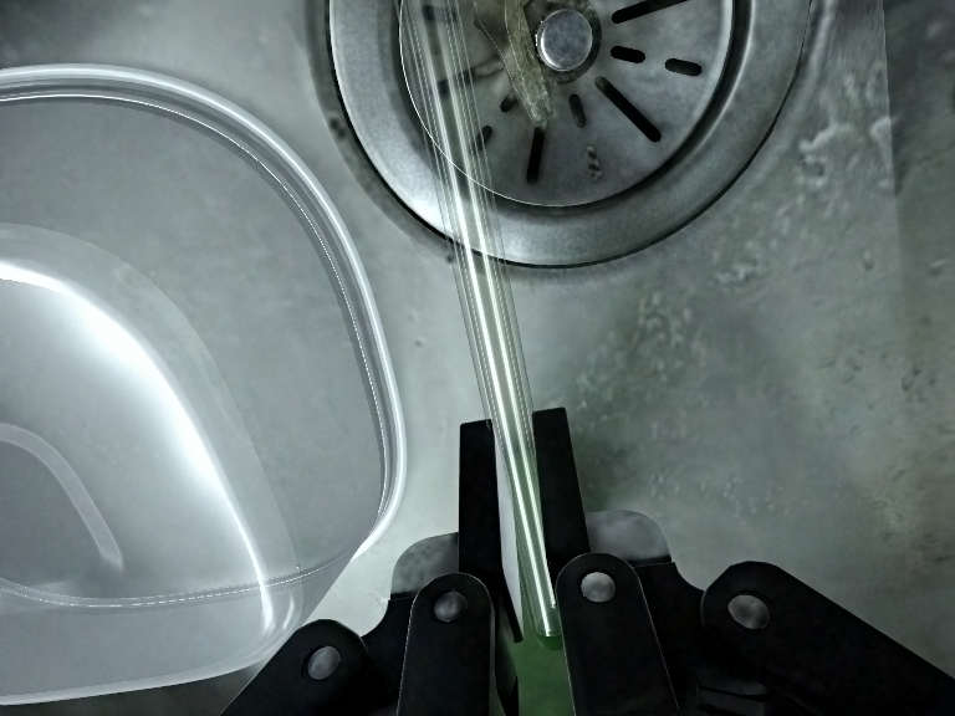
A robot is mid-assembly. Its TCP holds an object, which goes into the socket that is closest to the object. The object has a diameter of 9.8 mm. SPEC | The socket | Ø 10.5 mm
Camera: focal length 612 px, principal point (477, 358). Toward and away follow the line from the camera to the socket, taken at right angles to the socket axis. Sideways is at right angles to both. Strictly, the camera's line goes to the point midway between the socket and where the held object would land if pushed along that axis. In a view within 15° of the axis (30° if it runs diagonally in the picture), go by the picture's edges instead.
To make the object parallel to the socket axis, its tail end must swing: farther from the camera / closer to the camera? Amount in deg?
closer, 3 degrees
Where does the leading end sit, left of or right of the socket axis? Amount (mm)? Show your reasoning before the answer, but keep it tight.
Leading end at (551, 620), socket at (557, 629)
Gap along the axis ≈ 2.8 mm
Pushed straight in, it lands at (556, 627)
Its miss has a component of 0.4 px left
Scale that way ≈ 4.39 px/mm
Offset = 0.4 / 4.39 = 0.1 mm
=> left, 0.1 mm
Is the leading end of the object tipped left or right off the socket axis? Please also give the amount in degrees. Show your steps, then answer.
Leading end at (551, 620)
50 mm back along its center line: (512, 427)
If it were straight, that would be at (450, 466)
The difference has a component of 74.5 px right
At about 5.1 px/mm, that's 74.5 / 5.1 = 14.6 mm
Its tail end leans asin(14.6 / 50) = 17° that way, so its leading end points left
=> left, 17 degrees
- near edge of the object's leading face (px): (561, 634)
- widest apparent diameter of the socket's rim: 46 px
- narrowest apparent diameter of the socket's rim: 38 px
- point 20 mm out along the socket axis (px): (521, 574)
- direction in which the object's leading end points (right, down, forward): [0.20, 0.92, 0.34]
